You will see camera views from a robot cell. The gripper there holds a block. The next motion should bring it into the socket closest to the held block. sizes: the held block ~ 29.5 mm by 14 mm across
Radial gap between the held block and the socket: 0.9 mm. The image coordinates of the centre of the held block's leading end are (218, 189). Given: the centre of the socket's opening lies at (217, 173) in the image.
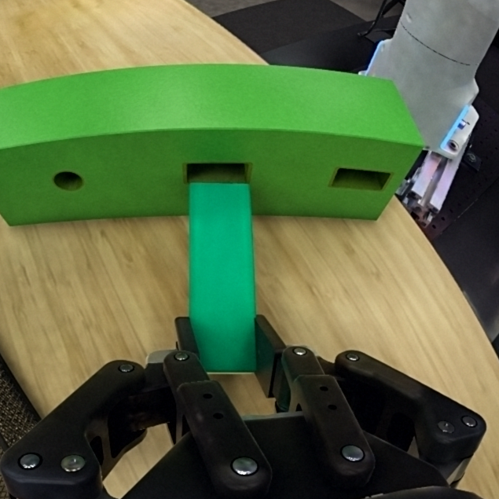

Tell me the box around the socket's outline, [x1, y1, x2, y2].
[185, 163, 249, 183]

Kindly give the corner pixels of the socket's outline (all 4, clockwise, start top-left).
(185, 163), (249, 163), (246, 183), (187, 183)

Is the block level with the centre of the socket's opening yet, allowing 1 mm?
No

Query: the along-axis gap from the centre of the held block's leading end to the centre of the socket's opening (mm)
9.1 mm

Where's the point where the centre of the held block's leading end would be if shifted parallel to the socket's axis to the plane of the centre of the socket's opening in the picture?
(217, 175)

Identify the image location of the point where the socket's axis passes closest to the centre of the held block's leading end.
(218, 187)

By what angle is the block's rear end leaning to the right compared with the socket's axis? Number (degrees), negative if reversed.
-1

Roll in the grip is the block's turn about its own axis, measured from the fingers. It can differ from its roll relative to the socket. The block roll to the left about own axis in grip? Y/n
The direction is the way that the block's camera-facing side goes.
Yes

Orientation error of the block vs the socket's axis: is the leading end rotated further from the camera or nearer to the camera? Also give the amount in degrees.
Nearer, 7 deg

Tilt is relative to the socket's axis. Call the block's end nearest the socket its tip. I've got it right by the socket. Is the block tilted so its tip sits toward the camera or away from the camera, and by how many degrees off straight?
Tip toward the camera, 7°

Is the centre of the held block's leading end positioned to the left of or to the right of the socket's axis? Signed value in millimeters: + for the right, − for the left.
+0.2

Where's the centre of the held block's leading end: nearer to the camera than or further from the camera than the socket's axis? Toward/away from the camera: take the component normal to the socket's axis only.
Further

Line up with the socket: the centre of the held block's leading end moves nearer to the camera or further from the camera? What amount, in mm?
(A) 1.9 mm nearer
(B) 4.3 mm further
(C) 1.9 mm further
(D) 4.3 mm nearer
A

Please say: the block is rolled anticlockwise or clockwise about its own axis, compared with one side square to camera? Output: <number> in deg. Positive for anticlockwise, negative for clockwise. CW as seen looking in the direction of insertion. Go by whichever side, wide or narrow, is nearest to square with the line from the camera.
-4

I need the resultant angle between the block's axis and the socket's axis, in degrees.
8 deg
